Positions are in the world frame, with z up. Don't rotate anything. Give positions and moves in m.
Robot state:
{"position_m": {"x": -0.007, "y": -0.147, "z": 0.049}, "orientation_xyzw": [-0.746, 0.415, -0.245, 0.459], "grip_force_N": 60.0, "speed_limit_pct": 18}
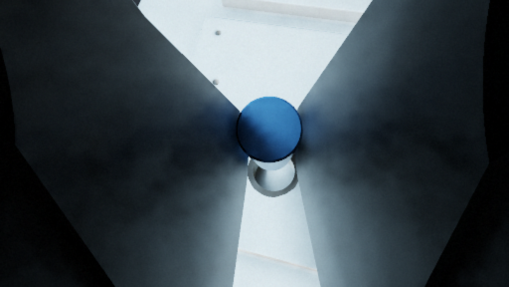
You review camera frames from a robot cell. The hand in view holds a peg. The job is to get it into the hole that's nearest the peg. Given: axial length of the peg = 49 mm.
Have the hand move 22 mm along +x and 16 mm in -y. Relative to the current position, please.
{"x": 0.022, "y": -0.016, "z": 0.000}
